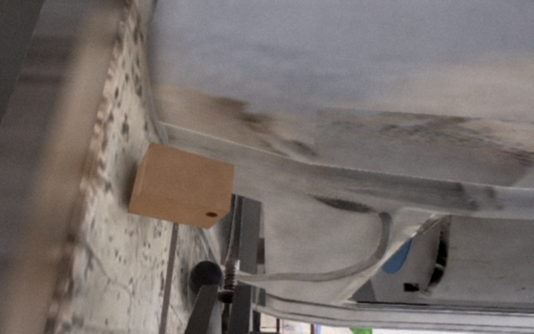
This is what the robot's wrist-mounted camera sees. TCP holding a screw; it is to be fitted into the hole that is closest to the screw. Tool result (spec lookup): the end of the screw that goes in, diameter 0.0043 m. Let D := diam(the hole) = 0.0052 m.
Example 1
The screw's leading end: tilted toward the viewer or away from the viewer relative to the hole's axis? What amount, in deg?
away, 8 deg

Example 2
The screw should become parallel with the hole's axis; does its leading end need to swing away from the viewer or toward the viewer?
toward

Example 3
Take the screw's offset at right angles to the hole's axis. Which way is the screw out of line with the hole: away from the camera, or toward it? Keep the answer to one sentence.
It is out of line toward the camera.

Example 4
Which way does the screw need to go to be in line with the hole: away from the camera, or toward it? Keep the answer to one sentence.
It needs to go away from the camera.

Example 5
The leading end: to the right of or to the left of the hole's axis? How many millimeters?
right, 9.7 mm

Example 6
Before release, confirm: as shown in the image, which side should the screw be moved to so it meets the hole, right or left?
Left
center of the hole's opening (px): [211, 214]
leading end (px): [230, 259]
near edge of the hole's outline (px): [211, 212]
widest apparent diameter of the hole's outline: 12 px
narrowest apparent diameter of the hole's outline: 5 px
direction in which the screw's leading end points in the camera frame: [0.02, -0.80, 0.60]
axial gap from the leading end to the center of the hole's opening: 18.8 mm
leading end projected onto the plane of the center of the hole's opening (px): [234, 215]
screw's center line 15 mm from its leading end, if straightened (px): [227, 298]
